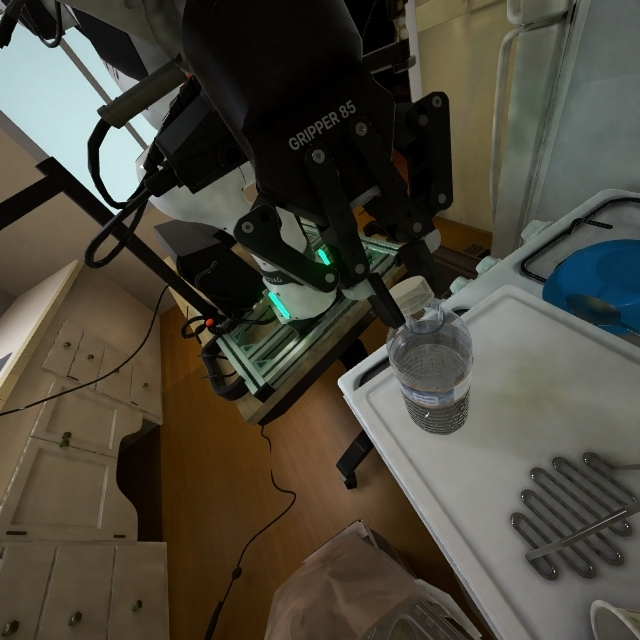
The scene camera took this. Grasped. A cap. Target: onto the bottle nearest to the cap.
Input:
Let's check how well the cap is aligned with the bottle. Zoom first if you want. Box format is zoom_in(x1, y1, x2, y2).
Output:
zoom_in(370, 270, 470, 370)
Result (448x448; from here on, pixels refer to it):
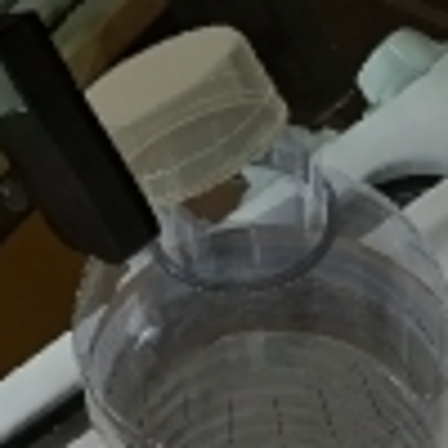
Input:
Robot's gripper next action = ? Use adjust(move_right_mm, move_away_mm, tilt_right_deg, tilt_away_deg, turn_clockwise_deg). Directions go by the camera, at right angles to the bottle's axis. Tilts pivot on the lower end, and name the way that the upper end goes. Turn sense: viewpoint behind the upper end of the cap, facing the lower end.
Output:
adjust(4.9, 3.5, 17, -26, 0)
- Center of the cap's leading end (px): [191, 154]
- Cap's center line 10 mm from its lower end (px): [158, 96]
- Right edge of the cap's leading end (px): [288, 110]
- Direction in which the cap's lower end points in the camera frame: [0.55, 0.80, 0.25]
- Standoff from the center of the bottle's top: 0.010 m
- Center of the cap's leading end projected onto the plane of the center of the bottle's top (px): [199, 195]
